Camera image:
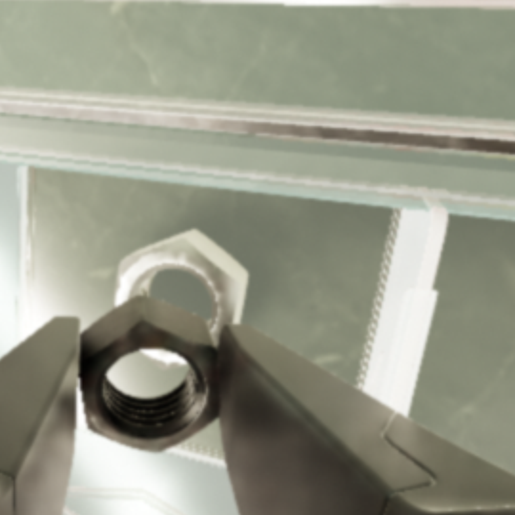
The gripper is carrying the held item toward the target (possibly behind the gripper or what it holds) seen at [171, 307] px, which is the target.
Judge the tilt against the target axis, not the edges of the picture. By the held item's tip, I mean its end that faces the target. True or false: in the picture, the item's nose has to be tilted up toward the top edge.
False

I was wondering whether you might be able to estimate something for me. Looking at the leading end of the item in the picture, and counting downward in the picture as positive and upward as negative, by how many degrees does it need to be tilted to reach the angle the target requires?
+9°

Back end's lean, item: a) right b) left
a

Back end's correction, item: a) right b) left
b

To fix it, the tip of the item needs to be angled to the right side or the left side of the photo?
It needs to be angled to the right side.

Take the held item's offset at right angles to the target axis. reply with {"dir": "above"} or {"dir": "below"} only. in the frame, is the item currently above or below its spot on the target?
{"dir": "below"}

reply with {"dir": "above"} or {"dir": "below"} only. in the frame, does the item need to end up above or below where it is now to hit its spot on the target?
{"dir": "above"}

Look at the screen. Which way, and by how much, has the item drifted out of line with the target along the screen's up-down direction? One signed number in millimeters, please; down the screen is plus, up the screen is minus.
+3.5 mm
